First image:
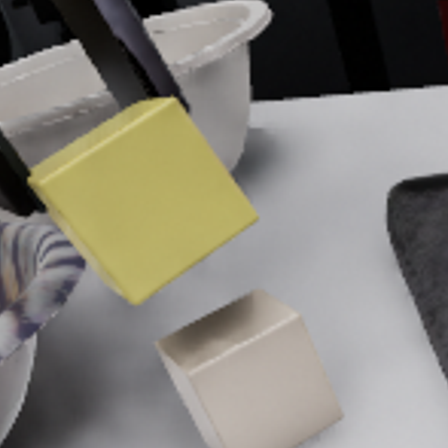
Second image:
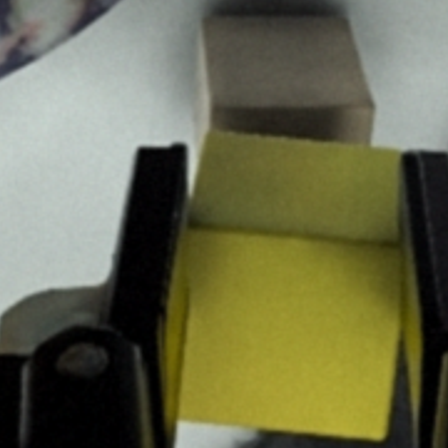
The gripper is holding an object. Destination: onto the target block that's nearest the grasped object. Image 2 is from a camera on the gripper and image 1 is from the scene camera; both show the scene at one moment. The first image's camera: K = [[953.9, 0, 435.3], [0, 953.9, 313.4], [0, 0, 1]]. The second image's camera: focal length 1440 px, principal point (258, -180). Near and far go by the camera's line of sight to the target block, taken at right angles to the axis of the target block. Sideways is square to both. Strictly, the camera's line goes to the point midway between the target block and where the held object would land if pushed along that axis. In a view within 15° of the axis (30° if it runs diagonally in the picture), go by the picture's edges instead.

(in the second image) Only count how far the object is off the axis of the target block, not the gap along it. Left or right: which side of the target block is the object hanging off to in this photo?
left
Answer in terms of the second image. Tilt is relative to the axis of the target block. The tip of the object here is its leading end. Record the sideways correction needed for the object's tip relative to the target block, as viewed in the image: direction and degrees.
Left, 7°
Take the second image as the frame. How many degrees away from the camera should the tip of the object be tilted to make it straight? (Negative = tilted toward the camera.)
-11°
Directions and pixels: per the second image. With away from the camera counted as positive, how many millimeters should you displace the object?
2 mm
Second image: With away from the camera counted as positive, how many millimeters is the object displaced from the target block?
-2 mm
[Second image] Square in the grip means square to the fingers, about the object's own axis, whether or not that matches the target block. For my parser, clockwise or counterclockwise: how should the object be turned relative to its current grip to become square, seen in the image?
counterclockwise
